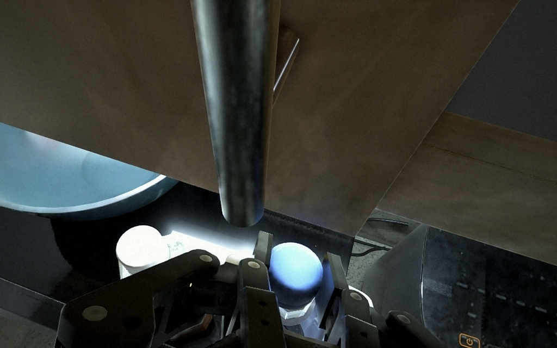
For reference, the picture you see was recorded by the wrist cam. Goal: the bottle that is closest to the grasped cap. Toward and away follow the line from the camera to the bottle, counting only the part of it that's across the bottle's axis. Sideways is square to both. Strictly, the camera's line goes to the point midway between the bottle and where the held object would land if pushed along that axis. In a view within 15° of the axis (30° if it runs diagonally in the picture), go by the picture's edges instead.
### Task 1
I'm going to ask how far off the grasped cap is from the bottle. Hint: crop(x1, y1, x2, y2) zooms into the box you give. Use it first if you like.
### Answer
crop(240, 230, 340, 330)
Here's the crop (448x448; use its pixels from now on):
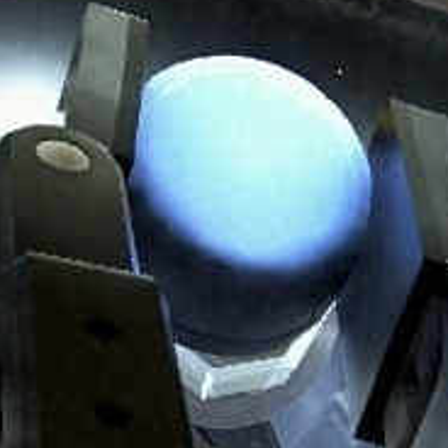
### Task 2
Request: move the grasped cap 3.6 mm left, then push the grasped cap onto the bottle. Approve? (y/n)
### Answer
No. That move goes the wrong way. Tilt the grasped cap's upper end 2° left and 16° towards the camera, pivoting on its leading end. Shift the grasped cap 3.6 mm right. Then guide it straight on.
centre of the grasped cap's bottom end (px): (218, 225)
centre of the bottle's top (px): (233, 267)
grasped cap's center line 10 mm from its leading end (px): (240, 181)
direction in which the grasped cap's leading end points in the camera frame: [-0.23, 0.71, 0.67]
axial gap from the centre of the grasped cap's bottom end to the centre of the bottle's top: 12.5 mm
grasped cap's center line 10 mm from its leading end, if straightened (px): (228, 200)
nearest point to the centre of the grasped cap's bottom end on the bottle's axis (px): (245, 240)
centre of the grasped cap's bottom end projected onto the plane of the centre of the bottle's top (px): (207, 253)
